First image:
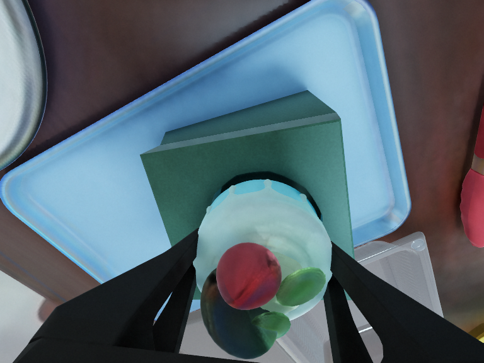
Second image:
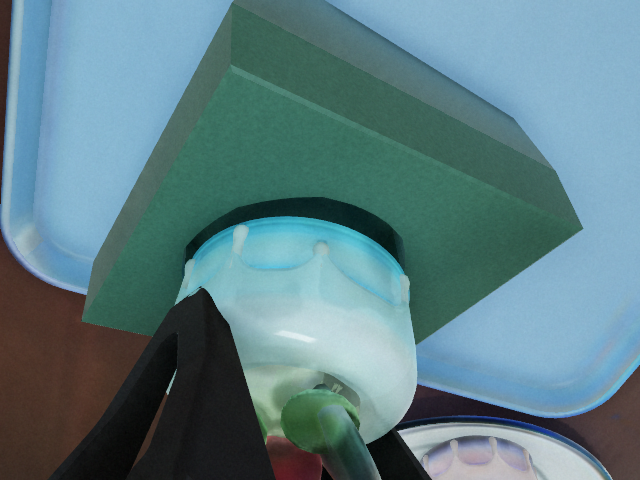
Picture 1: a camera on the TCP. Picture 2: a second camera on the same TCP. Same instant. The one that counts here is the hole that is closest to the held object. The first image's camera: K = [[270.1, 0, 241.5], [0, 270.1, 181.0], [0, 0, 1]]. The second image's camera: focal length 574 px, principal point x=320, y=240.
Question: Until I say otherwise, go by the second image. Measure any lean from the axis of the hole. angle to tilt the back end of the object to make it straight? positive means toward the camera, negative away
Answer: -6°
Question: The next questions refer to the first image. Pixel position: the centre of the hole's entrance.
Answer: x=263, y=225
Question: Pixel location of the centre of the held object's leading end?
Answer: x=261, y=234
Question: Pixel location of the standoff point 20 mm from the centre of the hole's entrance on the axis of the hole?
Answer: x=257, y=244
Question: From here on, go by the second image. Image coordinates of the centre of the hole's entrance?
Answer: x=295, y=273
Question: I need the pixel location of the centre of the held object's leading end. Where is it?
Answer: x=297, y=296
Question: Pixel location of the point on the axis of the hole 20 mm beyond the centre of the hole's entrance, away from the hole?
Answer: x=299, y=330
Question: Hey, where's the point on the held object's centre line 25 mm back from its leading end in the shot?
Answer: x=289, y=369
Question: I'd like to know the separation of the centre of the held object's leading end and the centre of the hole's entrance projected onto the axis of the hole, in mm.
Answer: 9
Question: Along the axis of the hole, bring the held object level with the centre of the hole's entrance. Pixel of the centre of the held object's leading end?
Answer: x=296, y=272
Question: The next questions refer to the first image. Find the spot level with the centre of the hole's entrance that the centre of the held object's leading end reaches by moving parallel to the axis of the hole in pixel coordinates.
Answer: x=263, y=226
